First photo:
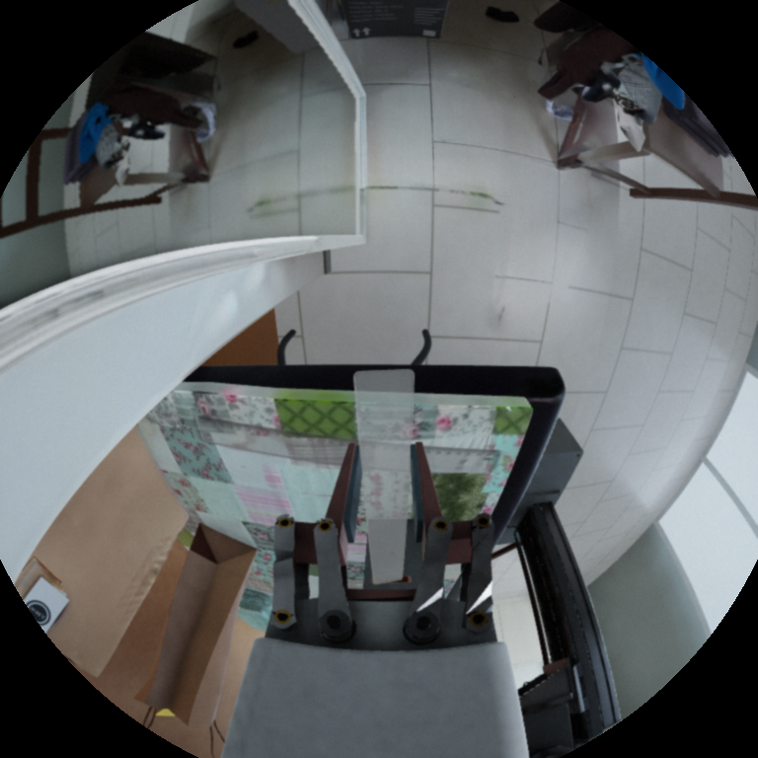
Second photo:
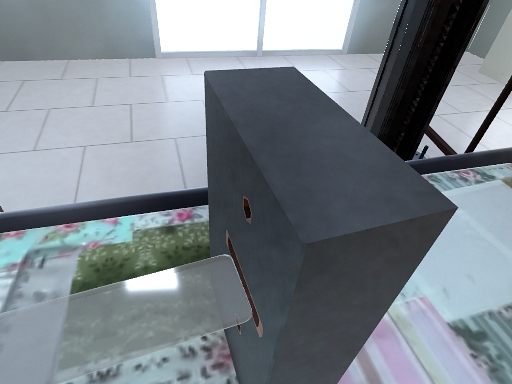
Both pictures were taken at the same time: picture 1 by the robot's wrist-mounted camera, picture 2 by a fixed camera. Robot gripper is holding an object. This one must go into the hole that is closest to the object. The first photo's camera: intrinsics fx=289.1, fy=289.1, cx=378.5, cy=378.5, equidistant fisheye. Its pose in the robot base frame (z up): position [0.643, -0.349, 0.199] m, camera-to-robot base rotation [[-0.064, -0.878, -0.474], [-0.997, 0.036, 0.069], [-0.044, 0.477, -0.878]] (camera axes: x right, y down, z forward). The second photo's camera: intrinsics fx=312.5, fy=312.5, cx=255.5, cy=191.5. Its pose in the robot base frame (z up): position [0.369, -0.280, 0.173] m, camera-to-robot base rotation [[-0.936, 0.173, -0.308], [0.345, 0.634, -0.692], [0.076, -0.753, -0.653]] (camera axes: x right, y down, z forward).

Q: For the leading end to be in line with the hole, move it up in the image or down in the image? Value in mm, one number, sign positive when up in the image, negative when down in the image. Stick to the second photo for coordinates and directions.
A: 1.3

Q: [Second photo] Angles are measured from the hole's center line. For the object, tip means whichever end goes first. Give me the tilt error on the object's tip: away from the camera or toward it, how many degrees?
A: Toward the camera, 5°

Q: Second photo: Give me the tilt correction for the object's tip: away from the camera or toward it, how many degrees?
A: Away from the camera, 5°

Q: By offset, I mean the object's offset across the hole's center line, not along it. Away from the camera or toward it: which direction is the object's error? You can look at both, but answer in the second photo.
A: Toward the camera.

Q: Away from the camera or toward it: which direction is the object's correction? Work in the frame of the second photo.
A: Away from the camera.

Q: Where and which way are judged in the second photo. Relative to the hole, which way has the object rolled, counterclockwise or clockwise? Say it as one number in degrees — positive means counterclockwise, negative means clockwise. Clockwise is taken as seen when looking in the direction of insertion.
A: 13

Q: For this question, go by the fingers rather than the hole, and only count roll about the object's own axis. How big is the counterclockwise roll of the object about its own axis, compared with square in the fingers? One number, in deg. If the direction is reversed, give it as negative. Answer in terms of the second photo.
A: 12
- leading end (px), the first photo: (388, 581)
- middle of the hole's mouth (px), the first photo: (391, 579)
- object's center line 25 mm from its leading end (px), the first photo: (387, 570)
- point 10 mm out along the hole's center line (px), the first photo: (391, 576)
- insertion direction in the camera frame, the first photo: [0.05, 0.88, 0.47]
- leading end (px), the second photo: (241, 282)
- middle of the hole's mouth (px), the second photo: (241, 278)
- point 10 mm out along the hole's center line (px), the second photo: (212, 285)
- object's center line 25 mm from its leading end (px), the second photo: (163, 305)
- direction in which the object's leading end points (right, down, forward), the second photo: [0.95, -0.21, 0.23]
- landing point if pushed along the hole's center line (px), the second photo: (245, 281)
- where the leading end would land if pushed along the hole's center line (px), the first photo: (388, 582)
